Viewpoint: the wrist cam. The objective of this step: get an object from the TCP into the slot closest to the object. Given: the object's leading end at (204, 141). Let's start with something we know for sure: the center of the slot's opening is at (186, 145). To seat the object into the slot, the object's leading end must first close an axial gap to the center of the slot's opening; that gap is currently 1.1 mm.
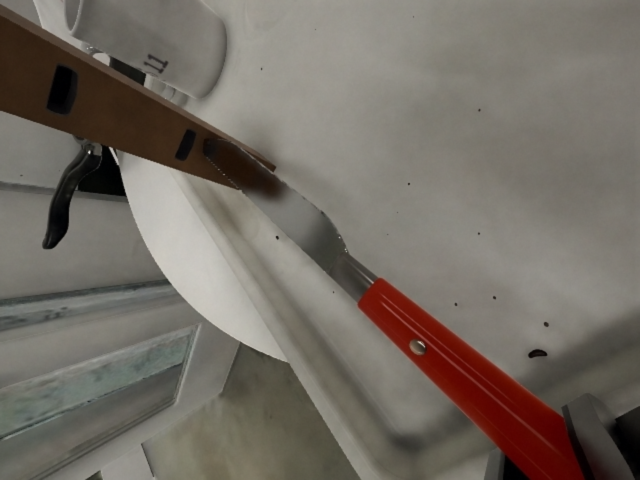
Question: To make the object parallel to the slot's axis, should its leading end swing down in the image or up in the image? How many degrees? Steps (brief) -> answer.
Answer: Leading end at (204, 141)
50 mm back along its center line: (251, 182)
If it were straight, that would be at (249, 183)
The difference has a component of 0.1 px down in the image
At about 1.71 px/mm, that's 0.1 / 1.71 = 0.1 mm
Its tail end leans asin(0.1 / 50) = 0° that way
Final answer: 0°
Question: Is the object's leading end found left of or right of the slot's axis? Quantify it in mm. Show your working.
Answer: Leading end at (204, 141), slot at (186, 145)
Gap along the axis ≈ 1.1 mm
Pushed straight in, it lands at (203, 140)
Its miss has a component of 17.9 px right
Scale that way ≈ 1.79 px/mm
Offset = 17.9 / 1.79 = 10.0 mm
Final answer: 10.0 mm right
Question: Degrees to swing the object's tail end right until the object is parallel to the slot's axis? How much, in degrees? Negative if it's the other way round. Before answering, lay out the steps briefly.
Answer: Leading end at (204, 141)
50 mm back along its center line: (251, 182)
If it were straight, that would be at (249, 183)
The difference has a component of 2.8 px right
At about 1.99 px/mm, that's 2.8 / 1.99 = 1.4 mm
Its tail end leans asin(1.4 / 50) = 2° that way, so its leading end points left
Final answer: -2
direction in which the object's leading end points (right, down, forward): [-0.69, -0.59, 0.42]
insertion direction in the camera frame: [-0.67, -0.61, 0.43]
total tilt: 2°
